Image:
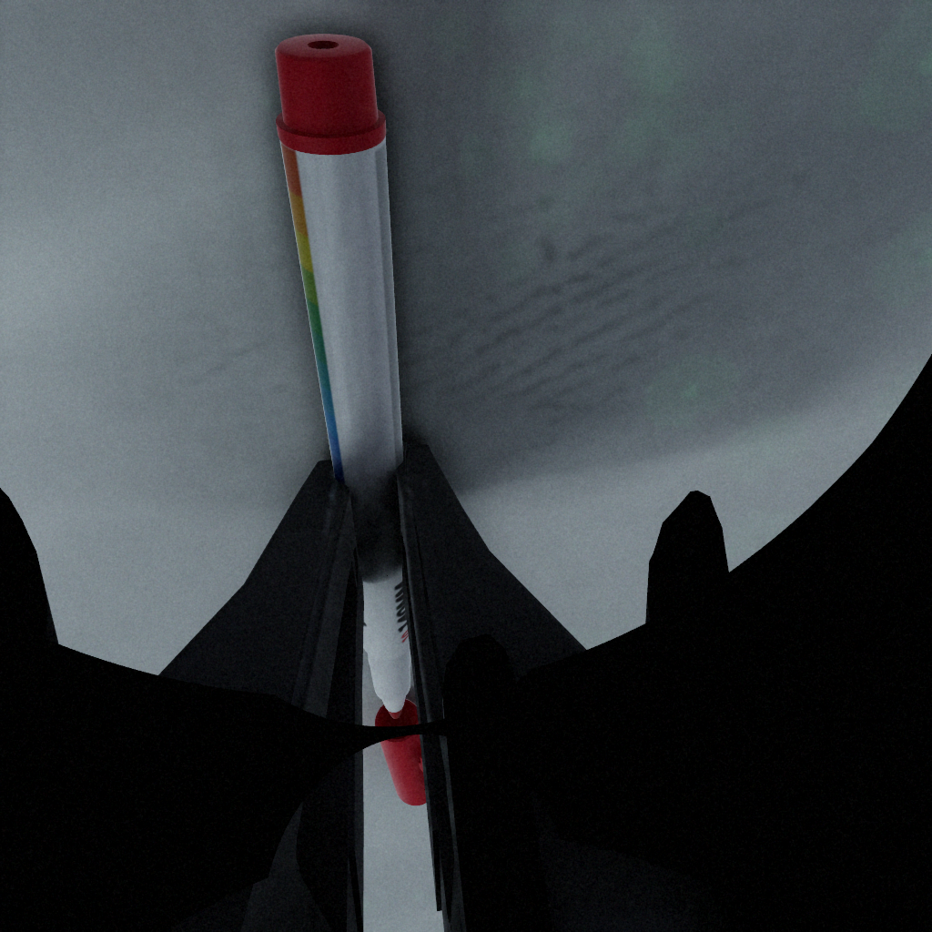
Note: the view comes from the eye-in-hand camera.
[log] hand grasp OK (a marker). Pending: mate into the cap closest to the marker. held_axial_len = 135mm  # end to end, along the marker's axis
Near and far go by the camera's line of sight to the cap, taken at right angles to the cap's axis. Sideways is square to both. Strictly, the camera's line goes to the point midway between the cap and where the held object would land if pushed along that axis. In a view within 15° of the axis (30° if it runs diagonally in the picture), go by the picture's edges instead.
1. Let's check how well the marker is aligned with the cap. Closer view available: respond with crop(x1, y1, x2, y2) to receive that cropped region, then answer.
crop(310, 650, 450, 790)
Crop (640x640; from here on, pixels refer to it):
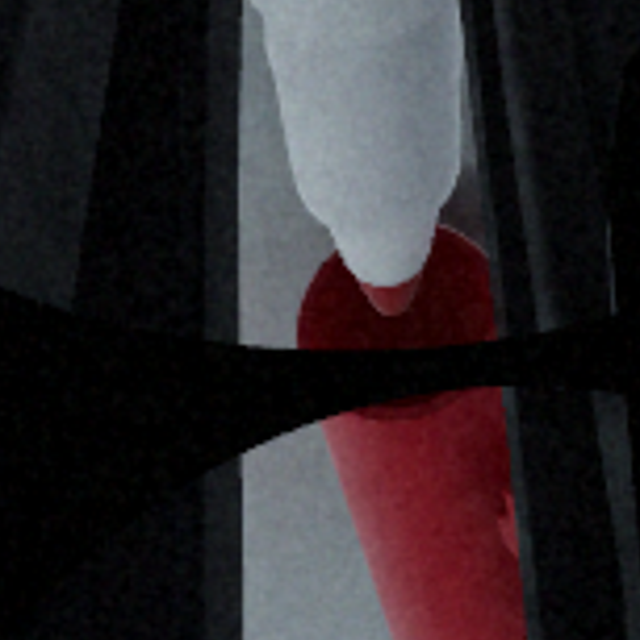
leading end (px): (392,302)
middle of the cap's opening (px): (400,318)
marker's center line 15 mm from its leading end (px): (377,163)
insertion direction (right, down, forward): [0.07, 0.71, 0.70]
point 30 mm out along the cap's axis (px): (304,21)
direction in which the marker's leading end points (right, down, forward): [-0.03, 0.71, 0.71]
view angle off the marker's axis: 25°
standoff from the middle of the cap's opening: 2.6 mm
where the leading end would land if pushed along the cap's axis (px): (400,325)
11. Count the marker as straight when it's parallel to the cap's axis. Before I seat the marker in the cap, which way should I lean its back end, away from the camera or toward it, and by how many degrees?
Away from the camera, by 2 degrees.
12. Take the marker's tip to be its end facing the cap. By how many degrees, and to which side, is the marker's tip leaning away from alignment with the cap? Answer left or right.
5 degrees, left
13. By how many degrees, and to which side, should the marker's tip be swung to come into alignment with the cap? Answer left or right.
5 degrees, right
